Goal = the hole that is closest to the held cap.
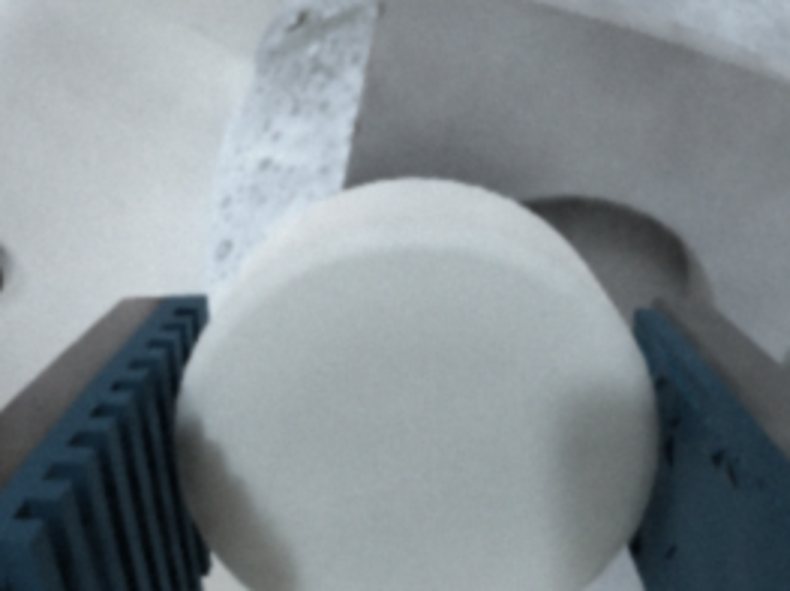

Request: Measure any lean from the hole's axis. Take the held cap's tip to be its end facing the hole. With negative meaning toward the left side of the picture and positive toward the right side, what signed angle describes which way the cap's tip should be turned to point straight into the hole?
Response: +2°

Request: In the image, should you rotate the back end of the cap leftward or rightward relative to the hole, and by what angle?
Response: Leftward, 2°

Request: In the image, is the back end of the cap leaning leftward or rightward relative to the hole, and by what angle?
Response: Rightward, 2°

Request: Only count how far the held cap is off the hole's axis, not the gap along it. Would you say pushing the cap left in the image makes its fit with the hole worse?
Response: Yes

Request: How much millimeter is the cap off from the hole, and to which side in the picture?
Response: 16.2 mm to the left

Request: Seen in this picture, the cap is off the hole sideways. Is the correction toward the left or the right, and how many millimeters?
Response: Toward the right, 16.2 mm

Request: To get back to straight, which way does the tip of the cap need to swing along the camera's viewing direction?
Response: Toward the camera

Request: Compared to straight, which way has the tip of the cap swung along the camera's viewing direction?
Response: Away from the camera

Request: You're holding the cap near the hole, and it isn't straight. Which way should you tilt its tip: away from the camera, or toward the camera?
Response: toward

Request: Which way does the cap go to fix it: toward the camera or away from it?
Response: Away from the camera, 9.9 mm.

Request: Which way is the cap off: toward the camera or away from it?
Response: Toward the camera, 9.9 mm.

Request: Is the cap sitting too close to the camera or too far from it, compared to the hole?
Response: Too close
